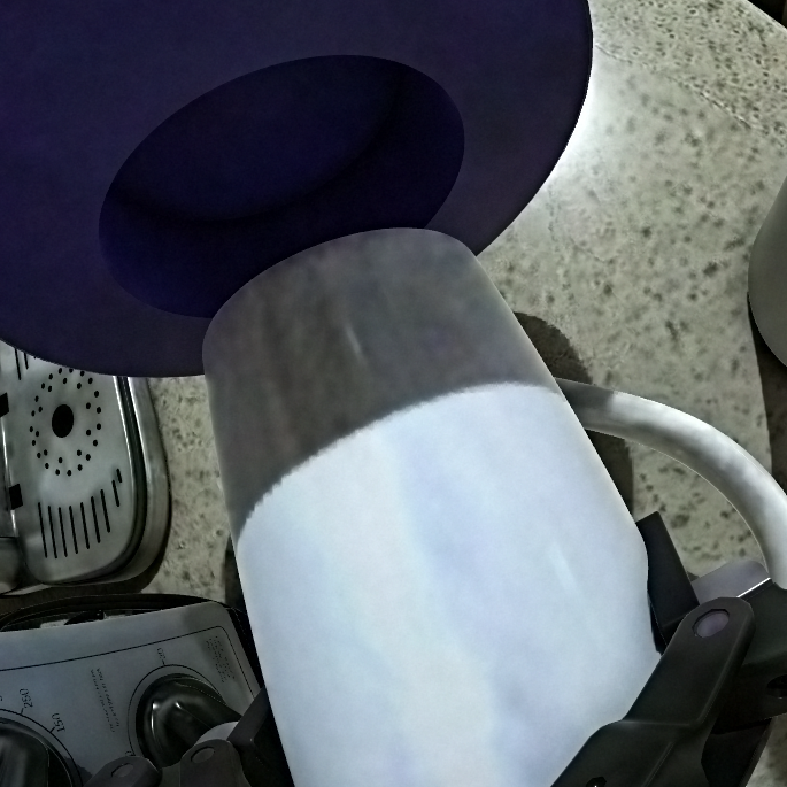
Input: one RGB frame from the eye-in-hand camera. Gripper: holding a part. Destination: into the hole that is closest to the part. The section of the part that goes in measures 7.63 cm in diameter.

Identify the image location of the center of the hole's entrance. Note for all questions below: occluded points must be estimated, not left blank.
[293, 214]
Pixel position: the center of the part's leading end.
[340, 313]
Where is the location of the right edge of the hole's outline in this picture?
[464, 141]
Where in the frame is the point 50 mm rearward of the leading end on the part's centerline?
[412, 501]
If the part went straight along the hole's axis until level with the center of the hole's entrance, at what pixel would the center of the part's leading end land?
[328, 284]
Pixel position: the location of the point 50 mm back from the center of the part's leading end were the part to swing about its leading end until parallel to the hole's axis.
[421, 498]
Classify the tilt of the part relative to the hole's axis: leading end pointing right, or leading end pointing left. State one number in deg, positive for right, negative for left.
2.3
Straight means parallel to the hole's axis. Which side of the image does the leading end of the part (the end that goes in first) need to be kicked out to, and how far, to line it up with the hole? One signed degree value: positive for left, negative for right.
2.3°
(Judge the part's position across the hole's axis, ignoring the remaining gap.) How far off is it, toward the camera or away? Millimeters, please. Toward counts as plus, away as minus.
-34.9 mm
